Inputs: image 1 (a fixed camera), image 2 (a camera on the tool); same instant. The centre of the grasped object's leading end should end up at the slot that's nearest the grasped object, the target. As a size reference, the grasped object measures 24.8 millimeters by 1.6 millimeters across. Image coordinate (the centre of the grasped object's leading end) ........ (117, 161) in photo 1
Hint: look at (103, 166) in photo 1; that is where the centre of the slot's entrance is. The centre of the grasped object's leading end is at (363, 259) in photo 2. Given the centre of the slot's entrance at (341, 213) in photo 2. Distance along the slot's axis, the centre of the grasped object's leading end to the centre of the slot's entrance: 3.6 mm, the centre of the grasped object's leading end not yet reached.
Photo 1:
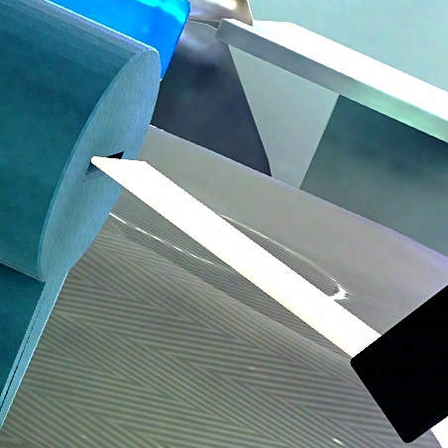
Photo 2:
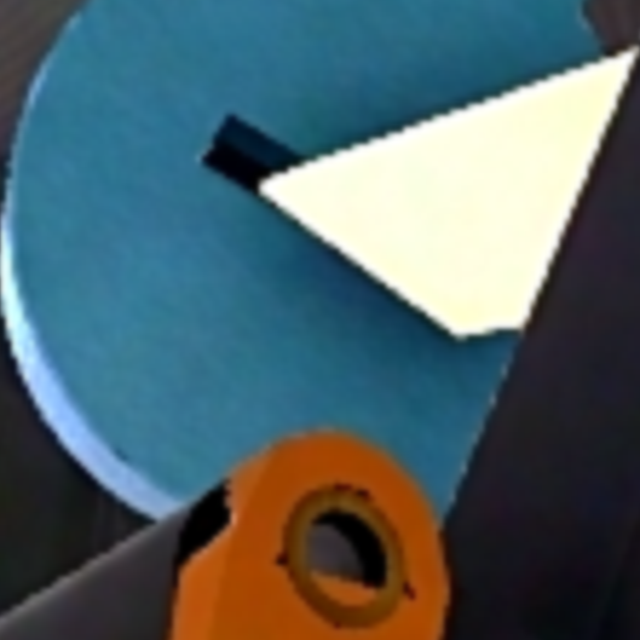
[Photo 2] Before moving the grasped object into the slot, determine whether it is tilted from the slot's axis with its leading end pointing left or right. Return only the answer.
Left
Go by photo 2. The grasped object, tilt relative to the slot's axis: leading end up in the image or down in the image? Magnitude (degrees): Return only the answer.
0 degrees
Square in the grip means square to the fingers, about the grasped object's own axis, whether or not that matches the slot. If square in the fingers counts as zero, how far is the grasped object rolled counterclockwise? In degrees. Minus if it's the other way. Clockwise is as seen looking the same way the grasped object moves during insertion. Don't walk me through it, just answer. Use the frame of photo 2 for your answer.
-1
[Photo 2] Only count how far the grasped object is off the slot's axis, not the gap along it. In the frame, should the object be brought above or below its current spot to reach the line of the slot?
Above
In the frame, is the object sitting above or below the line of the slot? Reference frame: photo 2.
Below
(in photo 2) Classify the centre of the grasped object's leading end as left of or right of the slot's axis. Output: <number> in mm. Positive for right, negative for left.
+1.6
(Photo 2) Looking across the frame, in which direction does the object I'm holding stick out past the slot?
To the right.
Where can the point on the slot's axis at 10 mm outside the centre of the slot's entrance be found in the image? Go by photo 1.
(140, 182)
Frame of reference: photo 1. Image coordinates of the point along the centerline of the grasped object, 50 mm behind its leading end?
(274, 277)
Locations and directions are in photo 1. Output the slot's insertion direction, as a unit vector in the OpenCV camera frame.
[-0.91, -0.41, 0.02]
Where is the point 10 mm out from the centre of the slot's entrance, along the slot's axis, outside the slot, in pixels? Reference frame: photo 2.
(357, 197)
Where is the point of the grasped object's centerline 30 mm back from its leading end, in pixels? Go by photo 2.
(518, 217)
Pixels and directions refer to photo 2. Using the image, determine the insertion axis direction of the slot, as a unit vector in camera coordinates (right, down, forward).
[-0.20, 0.12, 0.97]
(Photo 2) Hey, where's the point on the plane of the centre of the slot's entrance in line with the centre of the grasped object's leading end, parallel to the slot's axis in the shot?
(357, 264)
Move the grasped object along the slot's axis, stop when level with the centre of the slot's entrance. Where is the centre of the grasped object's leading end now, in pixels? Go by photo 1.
(104, 155)
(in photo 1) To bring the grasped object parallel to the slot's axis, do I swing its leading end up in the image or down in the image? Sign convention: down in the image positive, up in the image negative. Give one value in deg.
+11
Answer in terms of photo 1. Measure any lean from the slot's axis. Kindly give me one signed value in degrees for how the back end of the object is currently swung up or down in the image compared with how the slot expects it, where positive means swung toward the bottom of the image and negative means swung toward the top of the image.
+11°
